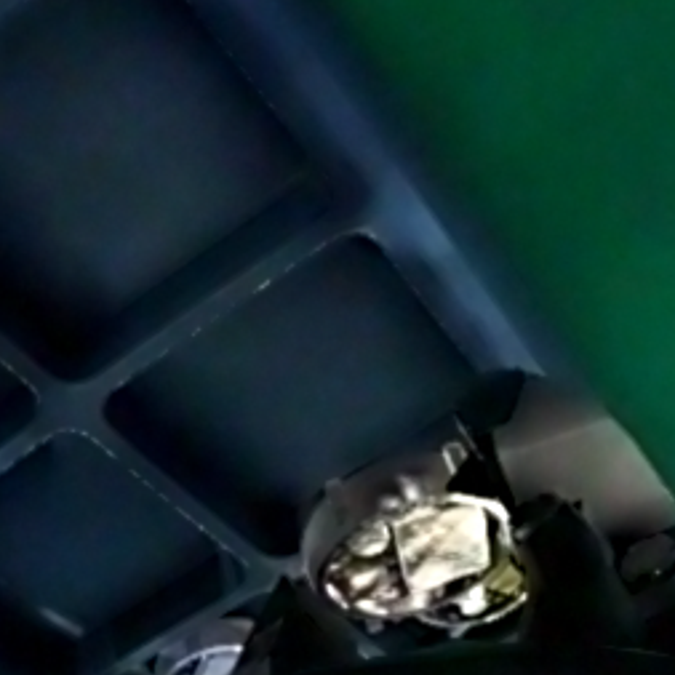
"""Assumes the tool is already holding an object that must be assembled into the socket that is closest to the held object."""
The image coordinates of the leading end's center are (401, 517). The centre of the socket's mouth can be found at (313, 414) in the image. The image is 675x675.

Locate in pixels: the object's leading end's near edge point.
(387, 455)
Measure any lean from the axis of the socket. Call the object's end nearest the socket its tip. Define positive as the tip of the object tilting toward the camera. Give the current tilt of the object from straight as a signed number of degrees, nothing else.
8
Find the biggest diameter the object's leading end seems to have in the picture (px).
205 px
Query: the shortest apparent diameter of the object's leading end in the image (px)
115 px
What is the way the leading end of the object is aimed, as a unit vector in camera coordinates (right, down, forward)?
[-0.31, -0.74, 0.60]
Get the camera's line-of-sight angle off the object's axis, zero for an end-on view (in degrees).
56 deg
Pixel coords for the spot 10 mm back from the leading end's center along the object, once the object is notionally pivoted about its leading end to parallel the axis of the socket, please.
(414, 559)
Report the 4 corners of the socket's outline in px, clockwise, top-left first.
(90, 408), (362, 221), (516, 421), (277, 565)
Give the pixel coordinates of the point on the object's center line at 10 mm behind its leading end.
(418, 563)
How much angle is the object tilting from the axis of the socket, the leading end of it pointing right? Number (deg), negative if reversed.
-3
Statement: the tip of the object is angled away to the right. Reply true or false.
false
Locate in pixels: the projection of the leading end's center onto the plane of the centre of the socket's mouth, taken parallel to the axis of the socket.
(364, 396)
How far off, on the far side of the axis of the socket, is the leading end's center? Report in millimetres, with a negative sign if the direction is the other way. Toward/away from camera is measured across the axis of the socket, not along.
-1.0
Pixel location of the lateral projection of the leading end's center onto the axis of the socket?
(343, 537)
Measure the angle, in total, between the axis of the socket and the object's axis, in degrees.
9 deg
